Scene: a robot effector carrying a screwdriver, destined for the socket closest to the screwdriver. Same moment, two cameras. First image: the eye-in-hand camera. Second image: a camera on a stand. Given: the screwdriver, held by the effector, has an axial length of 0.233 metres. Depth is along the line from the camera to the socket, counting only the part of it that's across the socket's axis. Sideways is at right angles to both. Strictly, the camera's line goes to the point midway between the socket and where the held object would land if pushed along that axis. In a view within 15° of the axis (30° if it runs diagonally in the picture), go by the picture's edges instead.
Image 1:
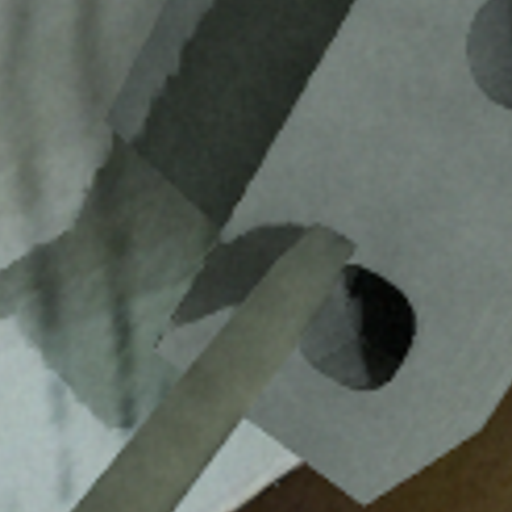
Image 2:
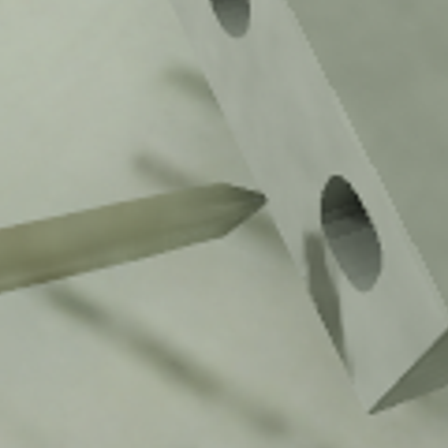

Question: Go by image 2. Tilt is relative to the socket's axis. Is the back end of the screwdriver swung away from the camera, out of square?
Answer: No
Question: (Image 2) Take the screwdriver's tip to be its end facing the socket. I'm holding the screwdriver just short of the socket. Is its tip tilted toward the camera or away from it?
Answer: Away from the camera.
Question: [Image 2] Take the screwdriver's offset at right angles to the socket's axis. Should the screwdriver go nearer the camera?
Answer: Yes
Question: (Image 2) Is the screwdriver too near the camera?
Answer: No
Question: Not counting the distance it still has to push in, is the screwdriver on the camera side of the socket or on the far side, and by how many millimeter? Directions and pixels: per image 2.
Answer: On the far side, 6.9 mm.
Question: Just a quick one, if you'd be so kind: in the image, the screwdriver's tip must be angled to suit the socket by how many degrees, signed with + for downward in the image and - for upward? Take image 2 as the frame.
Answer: -3.5°
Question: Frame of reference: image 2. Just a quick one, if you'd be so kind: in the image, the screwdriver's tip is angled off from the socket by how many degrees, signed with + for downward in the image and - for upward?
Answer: +3.5°
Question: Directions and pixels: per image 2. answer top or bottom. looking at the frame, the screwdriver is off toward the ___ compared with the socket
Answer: top
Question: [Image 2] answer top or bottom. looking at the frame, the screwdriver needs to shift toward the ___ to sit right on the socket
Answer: bottom
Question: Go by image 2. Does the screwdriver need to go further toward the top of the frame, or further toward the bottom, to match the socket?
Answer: Further toward the bottom
